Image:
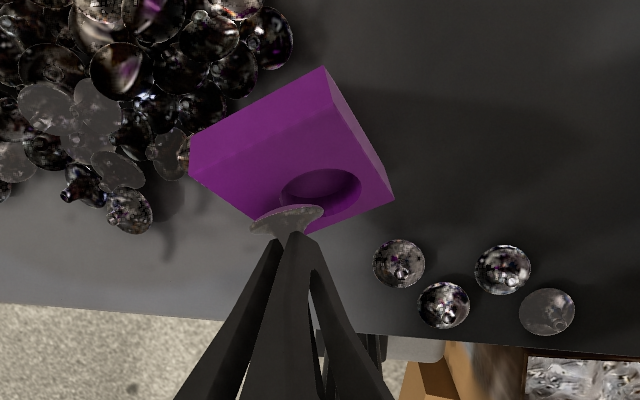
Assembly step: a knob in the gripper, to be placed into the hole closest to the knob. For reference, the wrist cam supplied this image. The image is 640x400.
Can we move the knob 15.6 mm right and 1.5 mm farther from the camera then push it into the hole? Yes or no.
No. Tilt the knob's rear end 6° left and 21° closer to the camera, pivoting on its leading end. Then make that move, and slide it straight in.
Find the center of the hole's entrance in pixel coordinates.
x=321, y=195
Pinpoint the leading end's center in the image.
x=283, y=208
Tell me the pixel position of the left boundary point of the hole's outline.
x=279, y=201
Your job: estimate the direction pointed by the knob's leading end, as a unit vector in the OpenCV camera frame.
[-0.27, -0.94, 0.22]
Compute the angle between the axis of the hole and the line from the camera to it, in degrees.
55
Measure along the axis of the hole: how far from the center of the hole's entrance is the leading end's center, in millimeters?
4.4 mm
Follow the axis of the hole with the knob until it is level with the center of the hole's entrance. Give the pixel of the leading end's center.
x=282, y=199
